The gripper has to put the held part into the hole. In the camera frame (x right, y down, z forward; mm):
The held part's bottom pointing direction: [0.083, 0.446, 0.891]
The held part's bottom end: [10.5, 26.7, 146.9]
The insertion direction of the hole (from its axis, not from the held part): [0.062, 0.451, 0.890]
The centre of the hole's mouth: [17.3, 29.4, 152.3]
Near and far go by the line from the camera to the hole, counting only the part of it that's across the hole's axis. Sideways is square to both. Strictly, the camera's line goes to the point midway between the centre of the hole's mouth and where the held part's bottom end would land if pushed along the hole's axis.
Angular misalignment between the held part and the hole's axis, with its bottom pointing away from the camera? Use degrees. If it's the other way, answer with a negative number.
0
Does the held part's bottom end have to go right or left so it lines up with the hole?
right
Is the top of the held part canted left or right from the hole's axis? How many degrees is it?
left, 1°
